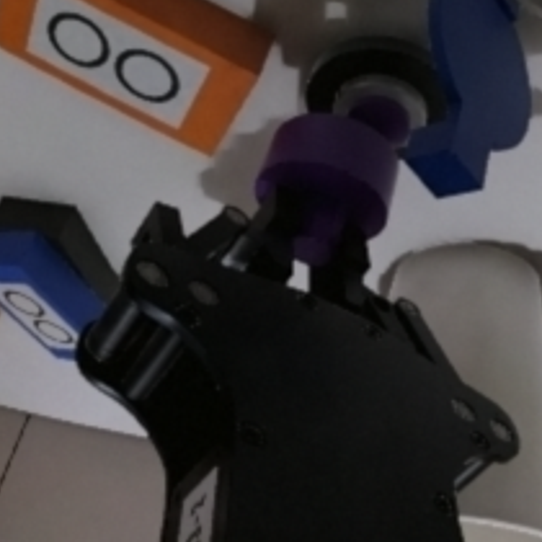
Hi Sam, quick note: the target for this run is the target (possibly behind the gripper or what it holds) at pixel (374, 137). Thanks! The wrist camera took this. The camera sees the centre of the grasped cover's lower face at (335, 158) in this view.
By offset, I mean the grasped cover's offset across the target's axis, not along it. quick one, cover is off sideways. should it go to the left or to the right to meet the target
to the right
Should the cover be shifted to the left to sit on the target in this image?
No
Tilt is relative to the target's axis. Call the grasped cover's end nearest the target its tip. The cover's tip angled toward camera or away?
toward
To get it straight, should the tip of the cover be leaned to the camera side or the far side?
Lean it 3° to the far side.
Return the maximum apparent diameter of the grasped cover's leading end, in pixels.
131 px
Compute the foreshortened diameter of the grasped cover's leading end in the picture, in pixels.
81 px
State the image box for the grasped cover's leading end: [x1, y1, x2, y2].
[272, 111, 399, 198]
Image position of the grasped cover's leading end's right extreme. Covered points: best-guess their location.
(398, 174)
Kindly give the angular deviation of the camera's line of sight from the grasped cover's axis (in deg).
52 deg
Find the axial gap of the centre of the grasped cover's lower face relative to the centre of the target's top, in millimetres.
10.5 mm
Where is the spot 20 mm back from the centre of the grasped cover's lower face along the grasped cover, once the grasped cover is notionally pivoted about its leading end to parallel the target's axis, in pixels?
(321, 211)
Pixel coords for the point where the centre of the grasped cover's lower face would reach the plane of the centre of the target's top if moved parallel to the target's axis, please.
(341, 132)
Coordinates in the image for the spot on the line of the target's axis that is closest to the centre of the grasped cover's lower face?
(369, 162)
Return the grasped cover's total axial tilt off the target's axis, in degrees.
4 deg
